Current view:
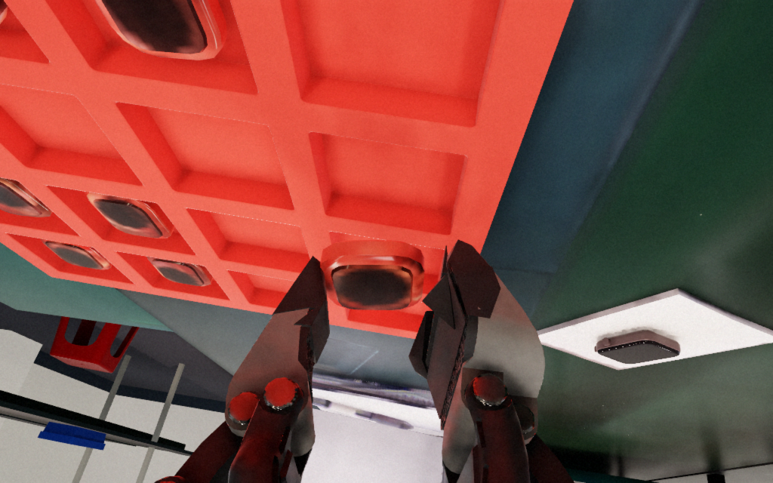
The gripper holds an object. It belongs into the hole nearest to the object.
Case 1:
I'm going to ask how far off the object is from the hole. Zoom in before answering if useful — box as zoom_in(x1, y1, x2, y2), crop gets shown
zoom_in(260, 100, 530, 370)
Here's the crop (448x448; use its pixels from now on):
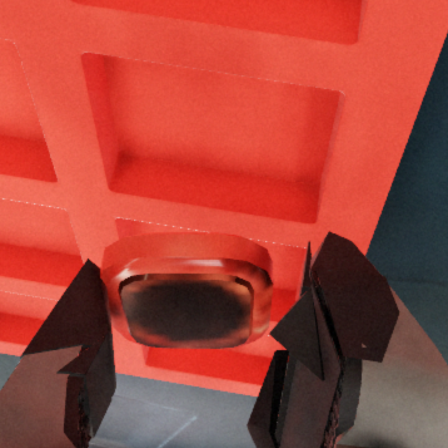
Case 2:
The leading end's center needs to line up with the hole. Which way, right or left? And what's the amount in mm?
Left, 0.5 mm
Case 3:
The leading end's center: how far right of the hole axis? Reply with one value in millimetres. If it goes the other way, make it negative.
+0.5
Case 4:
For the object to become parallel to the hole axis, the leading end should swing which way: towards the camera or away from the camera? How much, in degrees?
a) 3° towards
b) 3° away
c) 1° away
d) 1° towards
a
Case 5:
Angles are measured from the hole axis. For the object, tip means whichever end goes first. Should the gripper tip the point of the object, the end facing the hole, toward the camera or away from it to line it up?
Toward the camera
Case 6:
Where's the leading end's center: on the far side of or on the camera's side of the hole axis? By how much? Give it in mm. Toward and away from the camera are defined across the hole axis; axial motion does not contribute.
Far side, 0.7 mm
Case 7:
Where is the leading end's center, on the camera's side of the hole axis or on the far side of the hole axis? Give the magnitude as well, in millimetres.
Far side, 0.7 mm
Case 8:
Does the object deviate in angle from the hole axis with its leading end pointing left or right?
Left
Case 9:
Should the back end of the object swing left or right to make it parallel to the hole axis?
Left
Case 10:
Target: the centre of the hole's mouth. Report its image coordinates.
[211, 149]
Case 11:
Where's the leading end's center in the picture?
[189, 273]
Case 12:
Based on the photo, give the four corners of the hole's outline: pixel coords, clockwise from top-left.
[80, 52], [354, 92], [315, 225], [103, 192]
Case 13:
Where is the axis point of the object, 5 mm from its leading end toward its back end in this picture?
[188, 296]
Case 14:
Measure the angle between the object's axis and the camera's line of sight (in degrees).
62°
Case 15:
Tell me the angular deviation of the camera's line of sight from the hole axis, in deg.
56°
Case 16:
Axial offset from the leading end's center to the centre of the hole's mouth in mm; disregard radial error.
30.0 mm
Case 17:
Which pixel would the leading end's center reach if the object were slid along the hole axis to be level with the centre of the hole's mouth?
[213, 151]
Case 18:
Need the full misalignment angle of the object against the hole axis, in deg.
9°
